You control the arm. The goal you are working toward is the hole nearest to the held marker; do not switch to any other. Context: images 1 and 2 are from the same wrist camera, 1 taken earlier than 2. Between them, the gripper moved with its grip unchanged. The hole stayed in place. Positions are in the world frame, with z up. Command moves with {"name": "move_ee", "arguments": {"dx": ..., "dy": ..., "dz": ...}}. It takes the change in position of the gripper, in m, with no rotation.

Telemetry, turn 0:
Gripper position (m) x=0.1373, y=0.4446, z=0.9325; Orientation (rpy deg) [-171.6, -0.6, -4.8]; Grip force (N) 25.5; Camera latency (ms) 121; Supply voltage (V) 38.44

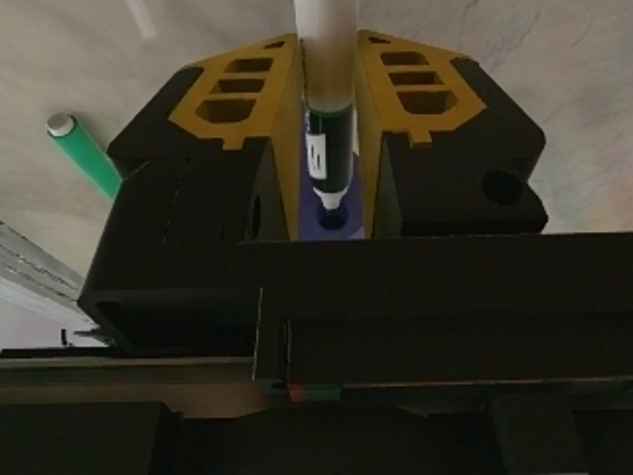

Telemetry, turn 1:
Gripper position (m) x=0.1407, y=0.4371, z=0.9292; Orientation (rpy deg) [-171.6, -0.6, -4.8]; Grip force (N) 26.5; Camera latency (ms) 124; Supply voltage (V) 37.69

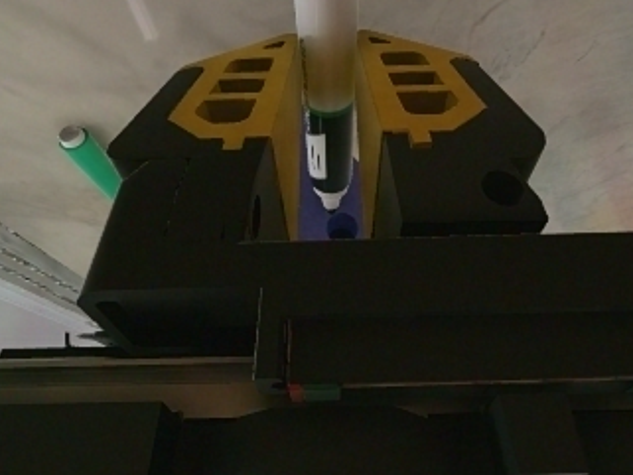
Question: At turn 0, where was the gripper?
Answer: x=0.1373, y=0.4446, z=0.9325
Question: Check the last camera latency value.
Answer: 124 ms
